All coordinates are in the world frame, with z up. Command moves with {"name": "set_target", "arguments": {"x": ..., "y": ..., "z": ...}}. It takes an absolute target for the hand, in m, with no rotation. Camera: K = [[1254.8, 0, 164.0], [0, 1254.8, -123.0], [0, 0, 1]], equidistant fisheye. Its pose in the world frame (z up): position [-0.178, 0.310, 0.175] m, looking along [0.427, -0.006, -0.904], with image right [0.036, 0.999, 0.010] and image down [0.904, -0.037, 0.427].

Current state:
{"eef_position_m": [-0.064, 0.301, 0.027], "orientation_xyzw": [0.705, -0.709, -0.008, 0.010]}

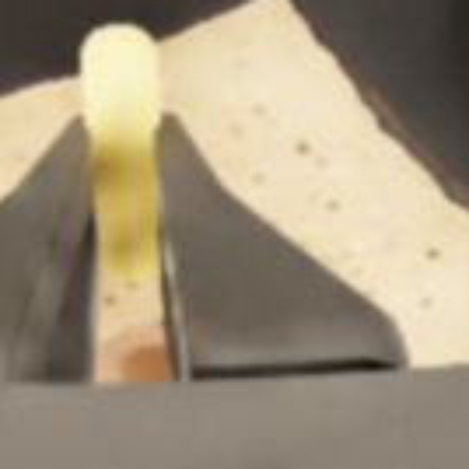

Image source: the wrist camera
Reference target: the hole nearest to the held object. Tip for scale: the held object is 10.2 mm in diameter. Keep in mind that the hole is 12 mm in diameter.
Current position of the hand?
[-0.064, 0.301, 0.027]

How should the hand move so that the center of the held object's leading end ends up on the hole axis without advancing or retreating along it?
{"name": "set_target", "arguments": {"x": -0.064, "y": 0.303, "z": 0.028}}

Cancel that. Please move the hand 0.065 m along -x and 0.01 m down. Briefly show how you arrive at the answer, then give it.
Now at [-0.064, 0.301, 0.027]
Move by [-0.065, 0.000, -0.010]
x: -0.064 - 0.065 = -0.129
y: 0.301 + 0.000 = 0.301
z: 0.027 - 0.010 = 0.017
Answer: {"name": "set_target", "arguments": {"x": -0.129, "y": 0.301, "z": 0.017}}
